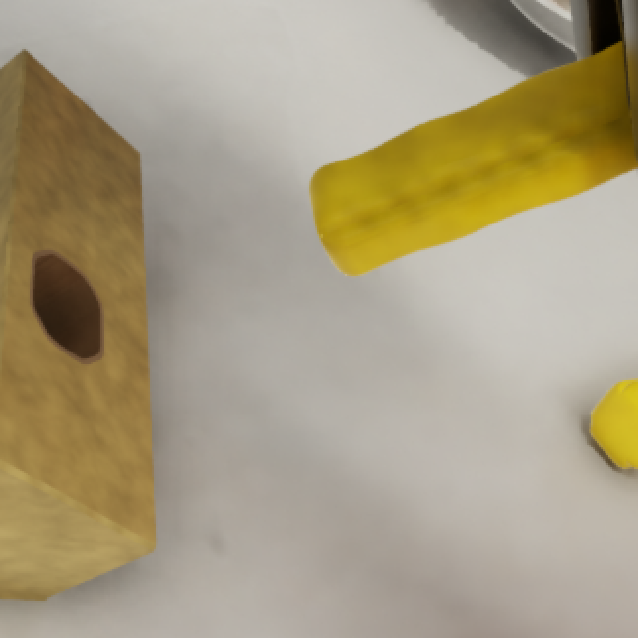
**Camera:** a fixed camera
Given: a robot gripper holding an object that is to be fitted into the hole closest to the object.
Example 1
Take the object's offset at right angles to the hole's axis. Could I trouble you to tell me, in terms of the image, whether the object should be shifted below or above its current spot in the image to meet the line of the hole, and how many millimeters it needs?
Above, 7.6 mm

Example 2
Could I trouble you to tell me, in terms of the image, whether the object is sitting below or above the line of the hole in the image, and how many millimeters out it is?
Below, 7.6 mm

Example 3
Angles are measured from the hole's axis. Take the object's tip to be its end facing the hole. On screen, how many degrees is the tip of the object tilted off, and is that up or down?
9°, up

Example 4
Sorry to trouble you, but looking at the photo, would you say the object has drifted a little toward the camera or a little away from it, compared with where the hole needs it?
away

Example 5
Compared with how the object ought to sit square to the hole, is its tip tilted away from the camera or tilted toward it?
Toward it

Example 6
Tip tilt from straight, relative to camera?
7° toward the camera.
